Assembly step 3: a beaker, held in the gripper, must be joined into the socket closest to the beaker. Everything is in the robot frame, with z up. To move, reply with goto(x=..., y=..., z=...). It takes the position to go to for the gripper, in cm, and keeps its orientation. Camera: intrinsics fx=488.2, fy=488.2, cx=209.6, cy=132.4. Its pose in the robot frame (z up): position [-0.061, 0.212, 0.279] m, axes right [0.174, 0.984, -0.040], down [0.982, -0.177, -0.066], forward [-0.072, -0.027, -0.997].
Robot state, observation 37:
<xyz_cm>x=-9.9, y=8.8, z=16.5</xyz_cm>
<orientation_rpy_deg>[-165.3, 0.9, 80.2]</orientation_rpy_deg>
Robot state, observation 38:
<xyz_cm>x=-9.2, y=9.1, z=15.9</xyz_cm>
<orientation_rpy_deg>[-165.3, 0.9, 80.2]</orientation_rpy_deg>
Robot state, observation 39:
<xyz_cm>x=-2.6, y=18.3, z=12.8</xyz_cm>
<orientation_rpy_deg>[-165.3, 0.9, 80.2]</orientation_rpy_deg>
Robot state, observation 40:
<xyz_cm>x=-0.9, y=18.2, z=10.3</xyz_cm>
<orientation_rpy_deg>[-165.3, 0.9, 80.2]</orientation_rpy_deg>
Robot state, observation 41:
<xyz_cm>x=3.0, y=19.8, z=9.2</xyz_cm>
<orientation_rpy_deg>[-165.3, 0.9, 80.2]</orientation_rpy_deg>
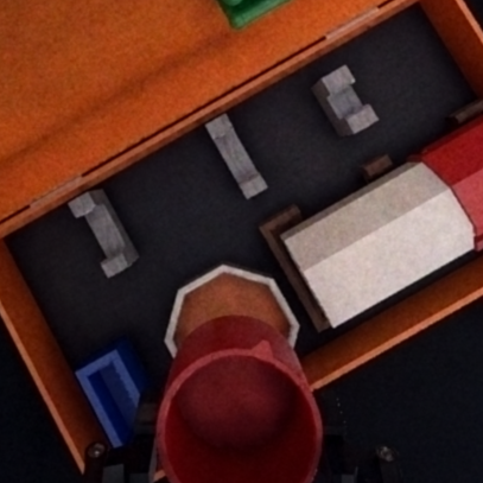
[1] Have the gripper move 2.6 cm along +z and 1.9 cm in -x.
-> goto(x=1.1, y=19.8, z=11.8)
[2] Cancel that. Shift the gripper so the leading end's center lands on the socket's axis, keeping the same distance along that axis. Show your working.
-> Now at x=3.0, y=19.8, z=9.2
Move by x=-0.3, y=-0.1, z=0.0
x: 3.0 - 0.3 = 2.7
y: 19.8 - 0.1 = 19.7
z: 9.2 + 0.0 = 9.2
So: goto(x=2.7, y=19.7, z=9.2)
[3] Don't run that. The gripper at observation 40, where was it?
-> x=-0.9, y=18.2, z=10.3
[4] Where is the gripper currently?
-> x=3.0, y=19.8, z=9.2
